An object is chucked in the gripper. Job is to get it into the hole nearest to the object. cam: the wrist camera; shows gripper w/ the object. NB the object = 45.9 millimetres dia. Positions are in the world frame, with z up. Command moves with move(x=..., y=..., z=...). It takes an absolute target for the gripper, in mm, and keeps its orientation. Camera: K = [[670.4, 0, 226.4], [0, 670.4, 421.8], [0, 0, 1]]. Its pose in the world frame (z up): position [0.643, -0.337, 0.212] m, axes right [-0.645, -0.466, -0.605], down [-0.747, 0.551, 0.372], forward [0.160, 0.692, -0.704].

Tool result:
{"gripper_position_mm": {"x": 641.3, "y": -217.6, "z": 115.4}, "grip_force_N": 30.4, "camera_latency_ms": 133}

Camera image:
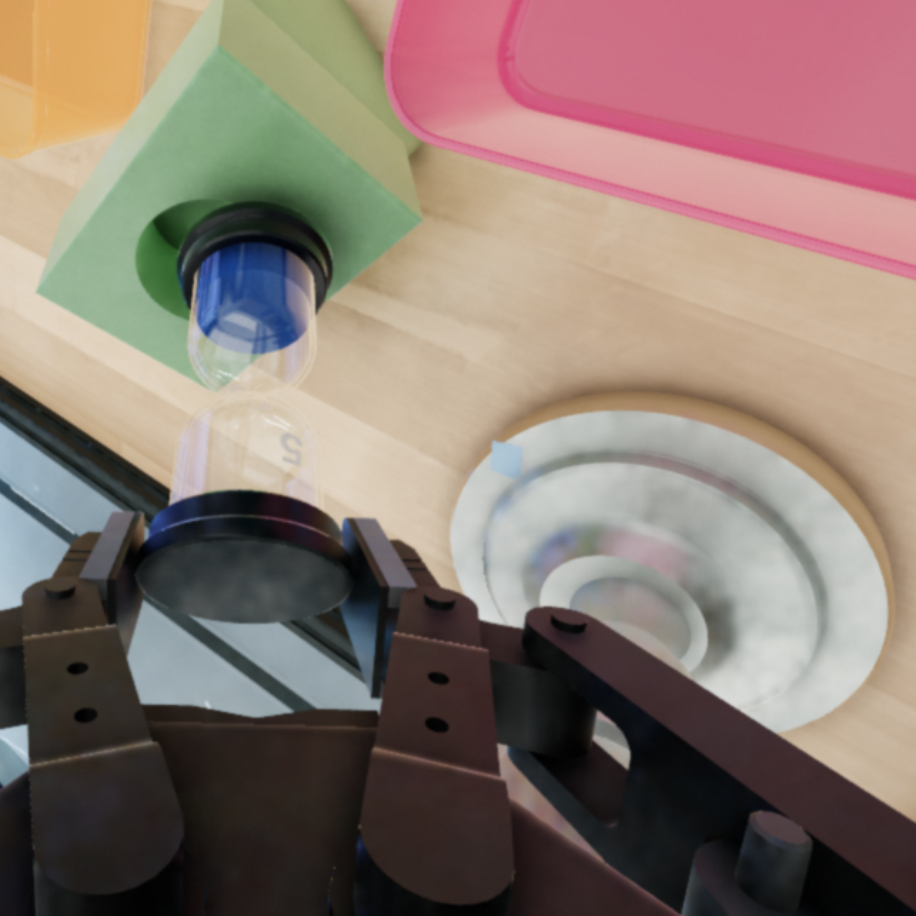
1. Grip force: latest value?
30.4 N
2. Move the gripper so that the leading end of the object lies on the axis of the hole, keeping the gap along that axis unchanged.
move(x=647.9, y=-204.4, z=121.0)
